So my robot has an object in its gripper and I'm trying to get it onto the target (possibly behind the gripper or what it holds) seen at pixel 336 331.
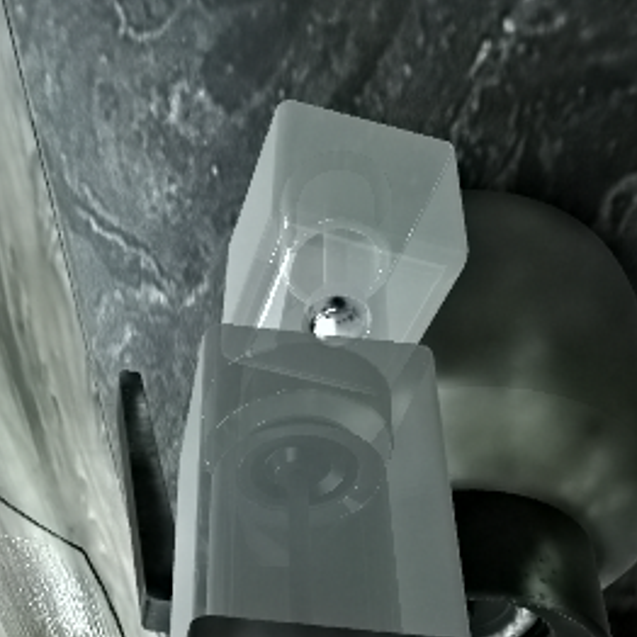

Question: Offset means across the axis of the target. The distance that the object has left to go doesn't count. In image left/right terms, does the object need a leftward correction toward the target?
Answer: No
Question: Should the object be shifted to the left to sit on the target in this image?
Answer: No
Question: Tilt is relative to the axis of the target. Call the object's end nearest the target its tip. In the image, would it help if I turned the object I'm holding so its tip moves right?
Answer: Yes
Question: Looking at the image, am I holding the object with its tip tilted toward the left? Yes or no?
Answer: Yes
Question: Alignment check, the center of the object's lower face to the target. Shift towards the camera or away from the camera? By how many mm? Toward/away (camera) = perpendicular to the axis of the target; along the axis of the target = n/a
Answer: Away, 2.3 mm
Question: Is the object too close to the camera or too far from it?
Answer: Too close
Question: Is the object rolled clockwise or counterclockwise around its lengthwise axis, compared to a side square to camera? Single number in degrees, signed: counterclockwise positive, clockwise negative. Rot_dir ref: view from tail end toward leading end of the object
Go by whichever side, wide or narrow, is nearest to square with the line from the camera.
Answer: -14
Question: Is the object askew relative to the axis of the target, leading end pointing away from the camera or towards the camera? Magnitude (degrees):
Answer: Towards, 3°
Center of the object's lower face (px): [295, 410]
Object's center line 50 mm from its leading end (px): [301, 604]
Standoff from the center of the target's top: 28.2 mm
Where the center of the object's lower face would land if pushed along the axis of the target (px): [297, 325]
